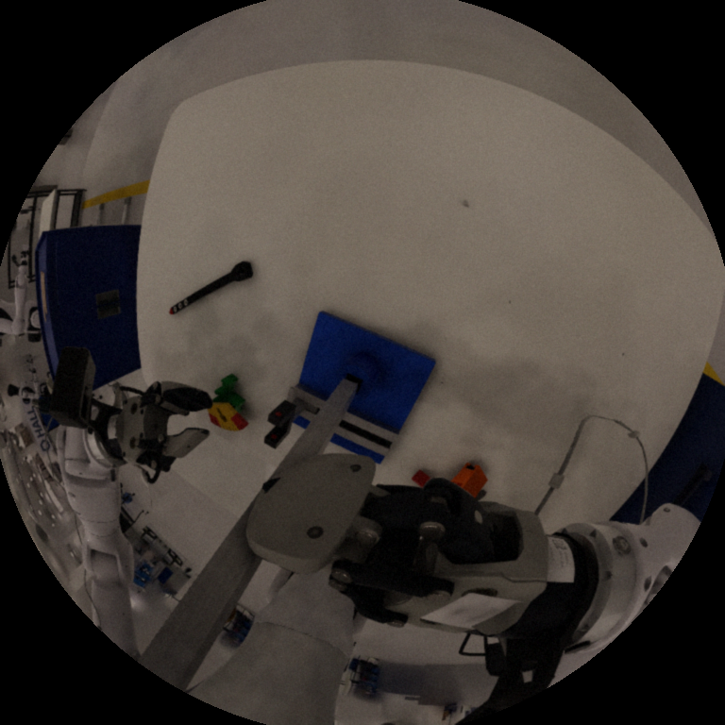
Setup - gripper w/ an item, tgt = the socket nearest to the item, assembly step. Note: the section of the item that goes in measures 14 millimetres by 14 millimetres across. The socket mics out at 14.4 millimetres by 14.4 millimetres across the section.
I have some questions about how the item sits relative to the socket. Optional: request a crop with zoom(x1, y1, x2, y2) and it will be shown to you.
zoom(300, 340, 400, 440)
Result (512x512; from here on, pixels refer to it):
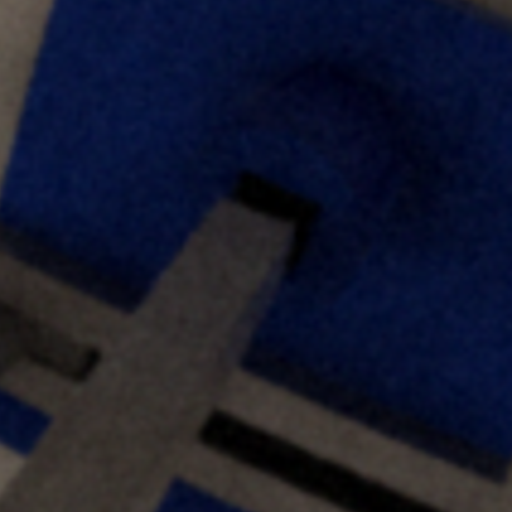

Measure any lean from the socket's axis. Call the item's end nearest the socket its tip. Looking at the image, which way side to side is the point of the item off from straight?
Left

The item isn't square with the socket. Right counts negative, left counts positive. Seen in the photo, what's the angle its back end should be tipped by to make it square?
2°
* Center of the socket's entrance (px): (267, 224)
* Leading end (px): (248, 245)
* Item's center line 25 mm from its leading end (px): (206, 311)
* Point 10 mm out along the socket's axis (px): (250, 247)
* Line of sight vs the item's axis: 29°
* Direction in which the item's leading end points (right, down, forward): [0.21, -0.32, 0.92]
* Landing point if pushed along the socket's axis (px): (264, 223)
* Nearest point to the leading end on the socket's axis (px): (250, 247)
